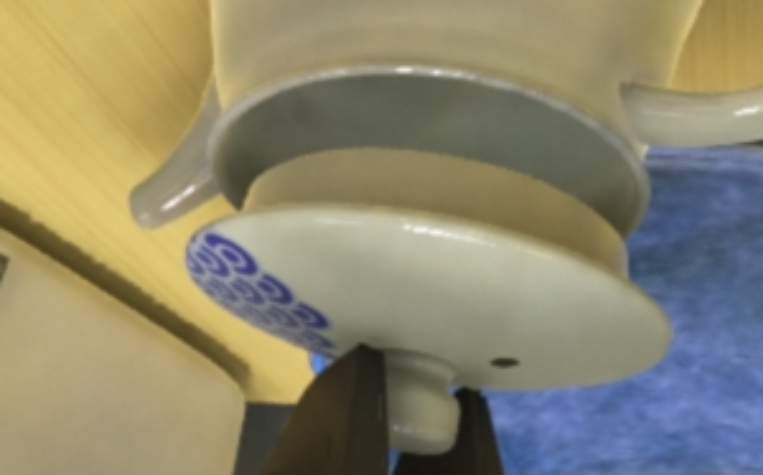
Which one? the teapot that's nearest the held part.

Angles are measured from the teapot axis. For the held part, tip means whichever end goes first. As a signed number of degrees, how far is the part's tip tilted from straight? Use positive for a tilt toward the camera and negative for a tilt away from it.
+4°
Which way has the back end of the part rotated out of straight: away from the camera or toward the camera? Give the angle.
Away from the camera, 4°
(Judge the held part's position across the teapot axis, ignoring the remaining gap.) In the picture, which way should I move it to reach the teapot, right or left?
left
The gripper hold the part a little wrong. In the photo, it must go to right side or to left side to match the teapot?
Left side
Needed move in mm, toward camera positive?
-2.1 mm
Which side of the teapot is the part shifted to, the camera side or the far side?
The camera side, 2.1 mm.
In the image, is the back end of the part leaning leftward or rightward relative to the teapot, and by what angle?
Leftward, 3°
